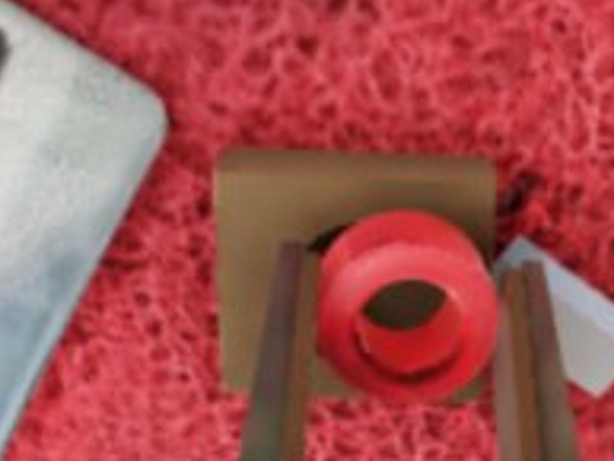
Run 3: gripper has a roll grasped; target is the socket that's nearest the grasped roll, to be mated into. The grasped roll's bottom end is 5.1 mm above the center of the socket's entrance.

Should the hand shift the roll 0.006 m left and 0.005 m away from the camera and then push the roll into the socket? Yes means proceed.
No. Swing the roll's back end 5° left, pivoting on its leading end. Then make that move, and push it straight in.
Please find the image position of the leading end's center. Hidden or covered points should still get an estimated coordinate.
(400, 289)
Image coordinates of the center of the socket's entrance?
(369, 300)
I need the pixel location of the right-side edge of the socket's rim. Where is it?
(454, 300)
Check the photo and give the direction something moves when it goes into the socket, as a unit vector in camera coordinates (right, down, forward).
[-0.06, -0.21, 0.98]
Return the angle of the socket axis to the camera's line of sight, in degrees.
26°
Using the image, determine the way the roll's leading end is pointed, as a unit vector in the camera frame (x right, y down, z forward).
[-0.14, -0.20, 0.97]
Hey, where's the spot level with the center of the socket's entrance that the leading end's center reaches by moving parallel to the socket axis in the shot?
(400, 278)
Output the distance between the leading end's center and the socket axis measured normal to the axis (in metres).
0.007 m
